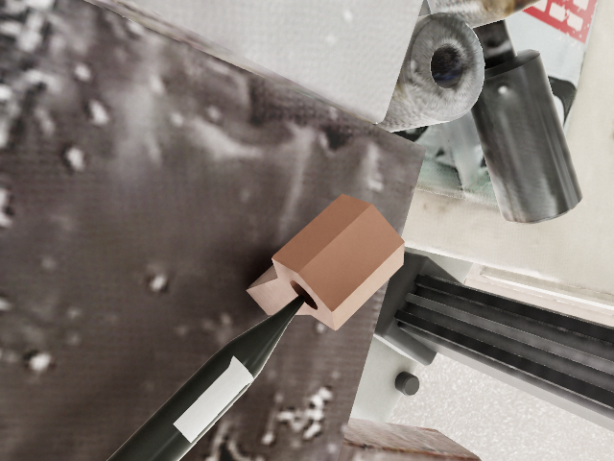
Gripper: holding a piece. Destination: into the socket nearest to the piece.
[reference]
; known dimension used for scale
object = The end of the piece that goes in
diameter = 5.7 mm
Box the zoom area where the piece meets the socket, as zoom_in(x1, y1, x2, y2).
zoom_in(190, 240, 380, 430)
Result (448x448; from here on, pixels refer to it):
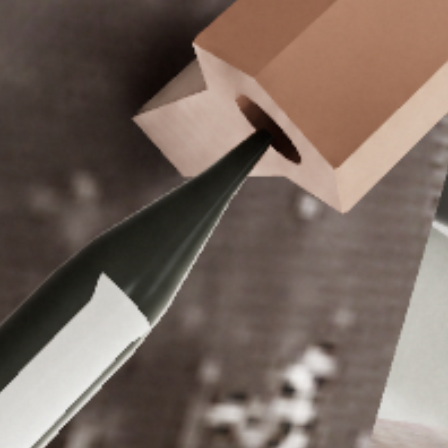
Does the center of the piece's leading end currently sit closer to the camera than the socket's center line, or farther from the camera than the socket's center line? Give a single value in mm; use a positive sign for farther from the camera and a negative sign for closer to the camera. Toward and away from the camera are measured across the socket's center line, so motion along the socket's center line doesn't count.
-2.0
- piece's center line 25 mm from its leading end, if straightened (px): (36, 351)
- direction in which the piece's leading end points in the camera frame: [0.67, -0.64, 0.37]
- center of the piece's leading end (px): (267, 134)
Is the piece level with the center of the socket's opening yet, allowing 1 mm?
yes
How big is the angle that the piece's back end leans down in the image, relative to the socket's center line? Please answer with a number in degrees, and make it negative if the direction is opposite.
+2
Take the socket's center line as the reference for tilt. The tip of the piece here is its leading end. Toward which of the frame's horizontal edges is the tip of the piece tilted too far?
Toward the top edge
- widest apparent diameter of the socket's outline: 97 px
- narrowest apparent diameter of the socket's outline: 21 px
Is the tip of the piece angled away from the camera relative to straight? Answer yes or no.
yes
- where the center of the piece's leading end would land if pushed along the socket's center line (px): (273, 127)
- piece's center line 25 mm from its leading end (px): (45, 359)
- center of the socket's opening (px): (267, 128)
